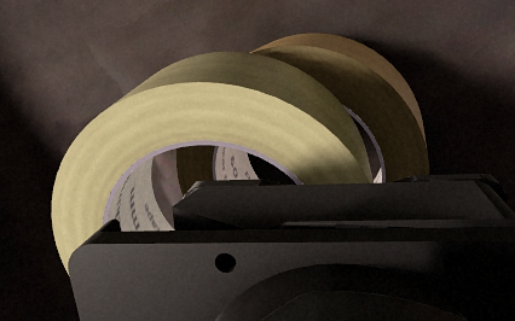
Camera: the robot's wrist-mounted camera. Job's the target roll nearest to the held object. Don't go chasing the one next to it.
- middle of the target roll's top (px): (295, 178)
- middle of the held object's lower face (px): (236, 187)
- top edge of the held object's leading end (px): (230, 51)
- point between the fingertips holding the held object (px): (339, 206)
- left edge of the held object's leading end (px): (109, 183)
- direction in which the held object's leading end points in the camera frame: [0.08, -0.46, 0.89]
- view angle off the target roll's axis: 24°
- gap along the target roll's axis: 12.8 mm
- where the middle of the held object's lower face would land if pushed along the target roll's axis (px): (245, 176)
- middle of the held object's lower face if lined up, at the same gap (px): (289, 189)
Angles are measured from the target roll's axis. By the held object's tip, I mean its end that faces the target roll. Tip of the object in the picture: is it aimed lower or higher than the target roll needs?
higher
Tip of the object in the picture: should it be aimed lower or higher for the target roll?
lower
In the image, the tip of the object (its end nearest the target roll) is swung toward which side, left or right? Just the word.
left
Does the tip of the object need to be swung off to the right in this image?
Yes.
